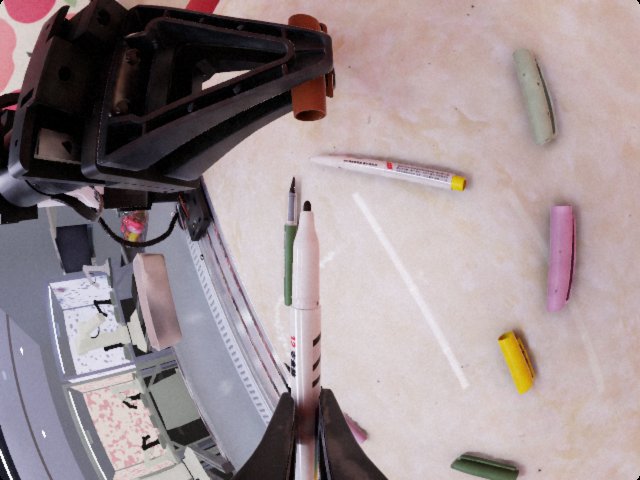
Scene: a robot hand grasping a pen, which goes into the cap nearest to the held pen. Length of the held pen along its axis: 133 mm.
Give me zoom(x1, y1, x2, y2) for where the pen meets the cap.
zoom(160, 80, 430, 350)
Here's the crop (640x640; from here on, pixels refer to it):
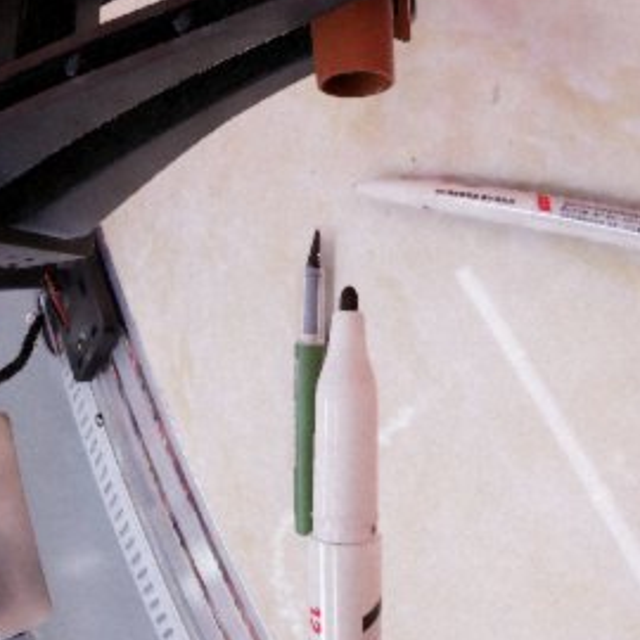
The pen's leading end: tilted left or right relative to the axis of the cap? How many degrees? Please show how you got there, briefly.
Leading end at [349, 285]
30 mm back along its center line: [346, 514]
If it were straight, that would be at [365, 511]
The difference has a component of 19.3 px left
At about 7.51 px/mm, that's 19.3 / 7.51 = 2.6 mm
Its rear end leans asin(2.6 / 30) = 5° that way, so its leading end points right
Answer: 5 degrees right
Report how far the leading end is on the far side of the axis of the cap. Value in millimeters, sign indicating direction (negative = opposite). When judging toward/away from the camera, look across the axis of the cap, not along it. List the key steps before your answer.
Leading end at [349, 285], cap at [356, 84]
Gap along the axis ≈ 27.6 mm
Pushed straight in, it lands at [336, 86]
Its miss has a component of 0.2 px away from the camera
Scale that way ≈ 2.68 px/mm
Offset = 0.2 / 2.68 = 0.1 mm
Answer: 0.1
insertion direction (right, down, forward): [-0.07, -1.00, -0.07]
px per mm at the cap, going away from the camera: 2.7
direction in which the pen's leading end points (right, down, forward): [0.02, -1.00, -0.03]
